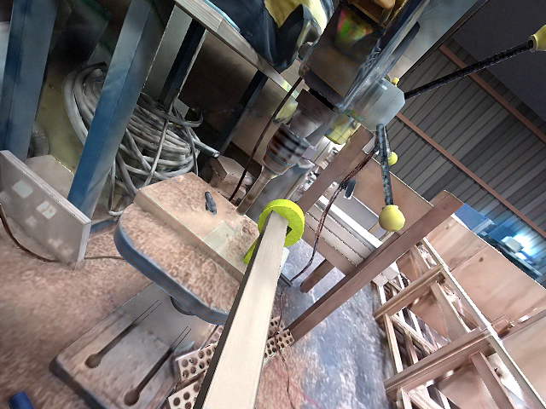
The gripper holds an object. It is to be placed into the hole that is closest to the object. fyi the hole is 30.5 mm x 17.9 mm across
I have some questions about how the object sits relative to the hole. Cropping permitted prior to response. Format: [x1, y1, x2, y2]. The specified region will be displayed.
[220, 170, 320, 270]
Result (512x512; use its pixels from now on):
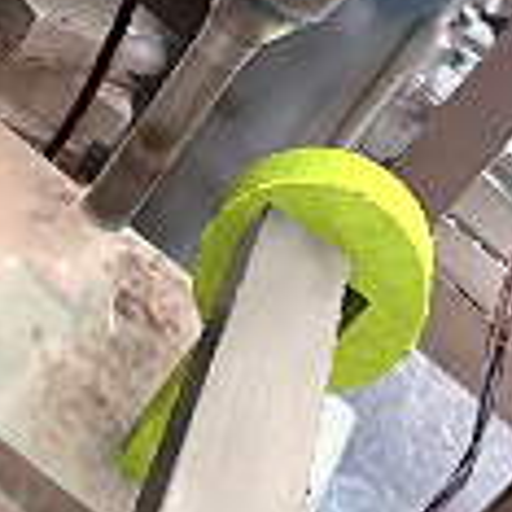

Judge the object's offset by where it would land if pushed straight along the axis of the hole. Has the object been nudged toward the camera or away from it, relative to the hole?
Toward it

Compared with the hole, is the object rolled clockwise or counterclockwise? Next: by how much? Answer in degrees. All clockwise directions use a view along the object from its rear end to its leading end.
Counterclockwise, 2.5°

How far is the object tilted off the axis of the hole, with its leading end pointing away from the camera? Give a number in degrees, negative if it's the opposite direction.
-0.4

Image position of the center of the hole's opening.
[308, 290]

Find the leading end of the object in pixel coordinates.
[293, 249]

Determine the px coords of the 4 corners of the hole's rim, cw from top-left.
[286, 235], [371, 303], [330, 344], [246, 278]

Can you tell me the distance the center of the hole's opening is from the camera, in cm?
33.6 cm

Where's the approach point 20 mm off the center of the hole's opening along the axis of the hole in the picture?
[299, 324]

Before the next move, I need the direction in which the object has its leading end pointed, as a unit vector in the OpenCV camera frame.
[0.14, -0.37, 0.92]

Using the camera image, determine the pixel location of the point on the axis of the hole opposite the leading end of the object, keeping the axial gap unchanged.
[308, 291]

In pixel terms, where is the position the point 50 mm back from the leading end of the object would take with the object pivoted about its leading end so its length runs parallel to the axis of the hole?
[265, 337]

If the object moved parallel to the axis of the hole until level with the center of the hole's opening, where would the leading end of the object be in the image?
[294, 249]
